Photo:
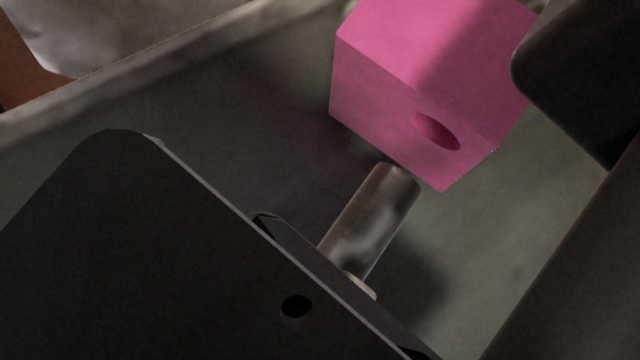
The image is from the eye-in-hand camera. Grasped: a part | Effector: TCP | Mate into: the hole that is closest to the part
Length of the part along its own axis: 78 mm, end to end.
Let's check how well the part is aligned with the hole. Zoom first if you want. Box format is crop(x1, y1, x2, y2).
crop(250, 60, 500, 310)
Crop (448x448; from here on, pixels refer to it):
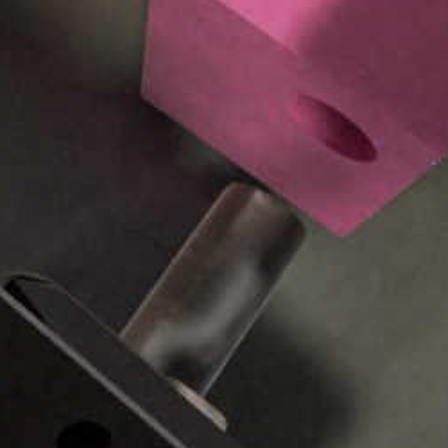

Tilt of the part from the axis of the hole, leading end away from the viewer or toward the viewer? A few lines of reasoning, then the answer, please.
If it were straight, the part would be seen about 77° from end-on
It's seen about 67° from end-on
Its back end leans 77 - 67 = 10° toward the viewer, so its leading end points away from the viewer
Answer: away

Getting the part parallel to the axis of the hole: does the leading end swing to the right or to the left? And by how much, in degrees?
1° right

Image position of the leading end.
[266, 212]

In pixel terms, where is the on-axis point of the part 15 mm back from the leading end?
[216, 283]

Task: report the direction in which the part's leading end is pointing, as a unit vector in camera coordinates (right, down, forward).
[0.57, -0.76, 0.32]

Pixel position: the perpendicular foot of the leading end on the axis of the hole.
[267, 213]
